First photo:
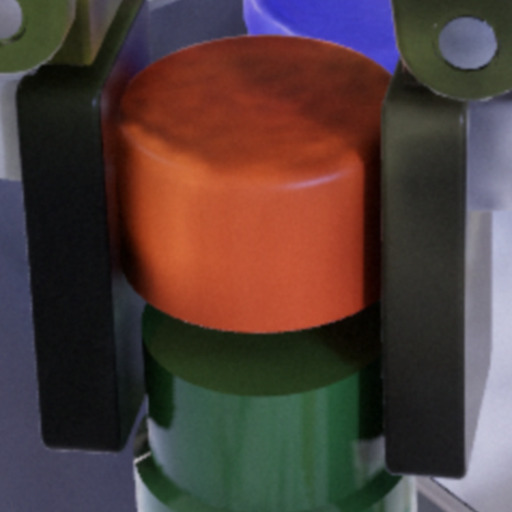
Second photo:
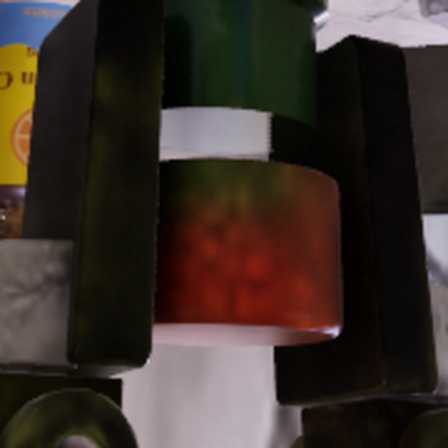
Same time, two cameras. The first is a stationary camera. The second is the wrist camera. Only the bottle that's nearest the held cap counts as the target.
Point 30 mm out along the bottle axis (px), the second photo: (207, 431)
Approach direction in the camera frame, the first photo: [0.01, 0.86, 0.52]
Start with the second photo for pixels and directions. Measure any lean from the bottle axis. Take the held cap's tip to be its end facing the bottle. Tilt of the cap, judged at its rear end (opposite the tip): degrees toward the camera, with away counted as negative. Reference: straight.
2.0°
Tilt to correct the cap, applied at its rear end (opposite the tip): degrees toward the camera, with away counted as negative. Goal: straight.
-2.0°
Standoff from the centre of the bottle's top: 6.0 mm
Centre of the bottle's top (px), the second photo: (216, 133)
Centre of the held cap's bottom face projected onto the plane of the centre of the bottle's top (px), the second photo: (221, 130)
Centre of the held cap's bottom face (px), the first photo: (266, 251)
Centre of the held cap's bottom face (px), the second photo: (219, 184)
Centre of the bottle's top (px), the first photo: (268, 317)
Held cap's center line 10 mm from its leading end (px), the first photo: (262, 154)
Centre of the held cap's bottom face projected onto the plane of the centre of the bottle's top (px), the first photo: (268, 306)
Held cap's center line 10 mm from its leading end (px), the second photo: (218, 281)
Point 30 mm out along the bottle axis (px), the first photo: (256, 27)
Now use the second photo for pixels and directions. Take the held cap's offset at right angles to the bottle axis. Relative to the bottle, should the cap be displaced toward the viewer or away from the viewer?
Away from the viewer
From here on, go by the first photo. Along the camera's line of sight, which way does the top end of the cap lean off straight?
Away from the camera
